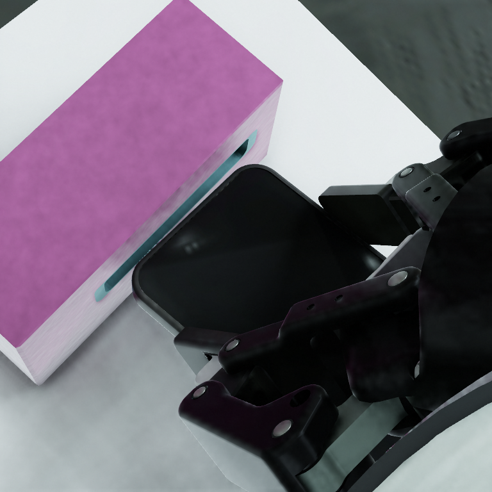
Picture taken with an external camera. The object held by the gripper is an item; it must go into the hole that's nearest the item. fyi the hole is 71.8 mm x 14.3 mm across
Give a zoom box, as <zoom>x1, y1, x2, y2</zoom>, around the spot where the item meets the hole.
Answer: <zoom>100, 100, 370, 370</zoom>
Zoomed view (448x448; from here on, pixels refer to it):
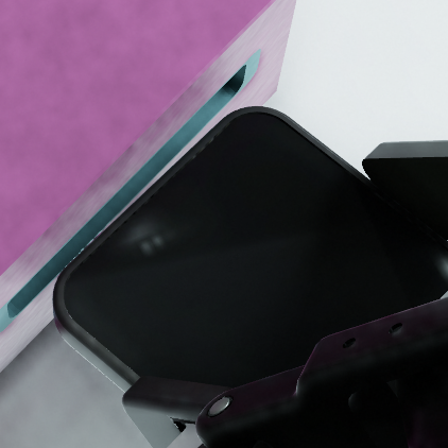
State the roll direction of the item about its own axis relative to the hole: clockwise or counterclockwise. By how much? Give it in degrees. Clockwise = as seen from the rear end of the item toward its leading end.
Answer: 7 degrees clockwise
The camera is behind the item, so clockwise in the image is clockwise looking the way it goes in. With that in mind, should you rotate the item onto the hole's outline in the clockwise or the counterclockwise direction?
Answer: Rotate it in the counterclockwise direction.
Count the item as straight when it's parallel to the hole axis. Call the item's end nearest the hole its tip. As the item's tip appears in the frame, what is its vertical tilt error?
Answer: Tip tilted down
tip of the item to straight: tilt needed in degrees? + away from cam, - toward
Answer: -6°
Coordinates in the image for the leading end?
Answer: x=145, y=199
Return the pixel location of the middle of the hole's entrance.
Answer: x=129, y=191
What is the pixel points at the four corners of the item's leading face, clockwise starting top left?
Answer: x=48, y=280, x=238, y=100, x=235, y=123, x=49, y=300
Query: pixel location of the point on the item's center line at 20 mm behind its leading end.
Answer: x=217, y=258
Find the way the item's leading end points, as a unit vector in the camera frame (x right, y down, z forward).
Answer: [-0.75, -0.61, 0.26]
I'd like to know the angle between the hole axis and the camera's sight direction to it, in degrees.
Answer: 78
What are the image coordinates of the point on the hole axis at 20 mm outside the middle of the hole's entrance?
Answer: x=200, y=254
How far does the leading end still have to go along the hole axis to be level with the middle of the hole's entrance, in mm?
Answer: 3.9 mm
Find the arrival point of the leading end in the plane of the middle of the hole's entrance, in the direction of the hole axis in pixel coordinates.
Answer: x=131, y=186
